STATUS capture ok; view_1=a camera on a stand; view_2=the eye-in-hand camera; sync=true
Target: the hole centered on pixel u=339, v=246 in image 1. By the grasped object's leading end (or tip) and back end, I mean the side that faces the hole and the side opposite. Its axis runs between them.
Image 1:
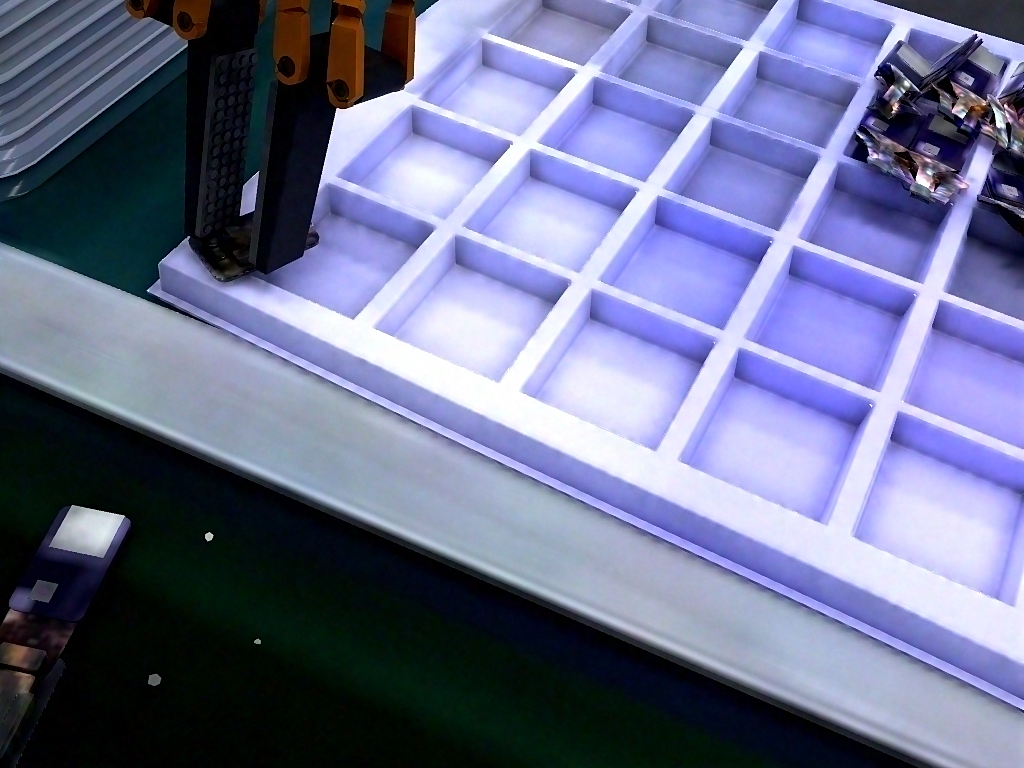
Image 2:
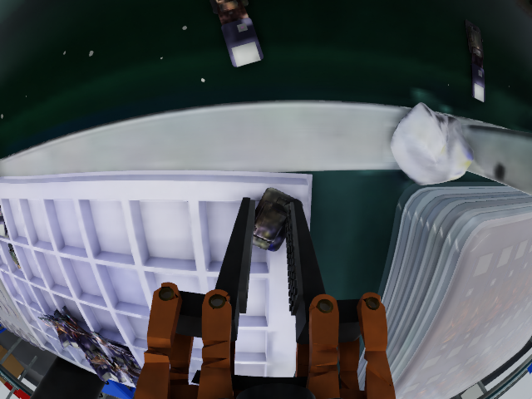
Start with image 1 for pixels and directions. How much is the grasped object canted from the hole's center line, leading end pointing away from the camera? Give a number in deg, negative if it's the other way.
1

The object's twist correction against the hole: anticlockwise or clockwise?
The twist correction is anticlockwise.

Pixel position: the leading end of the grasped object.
(254, 241)

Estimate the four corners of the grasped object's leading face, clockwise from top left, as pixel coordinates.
(184, 240), (286, 200), (324, 242), (220, 285)

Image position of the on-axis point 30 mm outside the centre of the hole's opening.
(335, 177)

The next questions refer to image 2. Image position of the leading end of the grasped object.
(272, 220)

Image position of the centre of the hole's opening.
(235, 239)

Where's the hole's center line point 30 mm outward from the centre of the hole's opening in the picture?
(229, 263)

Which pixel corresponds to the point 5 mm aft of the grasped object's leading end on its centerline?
(272, 223)

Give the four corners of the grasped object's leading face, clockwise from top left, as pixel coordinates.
(268, 184), (305, 203), (276, 252), (241, 237)

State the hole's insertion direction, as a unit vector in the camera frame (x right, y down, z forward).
[-0.01, -0.30, 0.95]

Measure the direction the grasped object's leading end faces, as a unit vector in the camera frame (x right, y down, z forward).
[0.00, -0.28, 0.96]

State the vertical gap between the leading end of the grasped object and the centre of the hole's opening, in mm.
2.1

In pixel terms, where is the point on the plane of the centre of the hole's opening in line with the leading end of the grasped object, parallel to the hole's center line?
(272, 219)

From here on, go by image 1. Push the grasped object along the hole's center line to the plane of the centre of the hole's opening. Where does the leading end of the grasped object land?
(255, 246)

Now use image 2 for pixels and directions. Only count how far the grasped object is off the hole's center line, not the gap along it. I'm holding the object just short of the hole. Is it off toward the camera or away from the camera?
It's off toward the camera.

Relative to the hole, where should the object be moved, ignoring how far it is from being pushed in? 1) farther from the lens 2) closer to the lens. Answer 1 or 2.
1
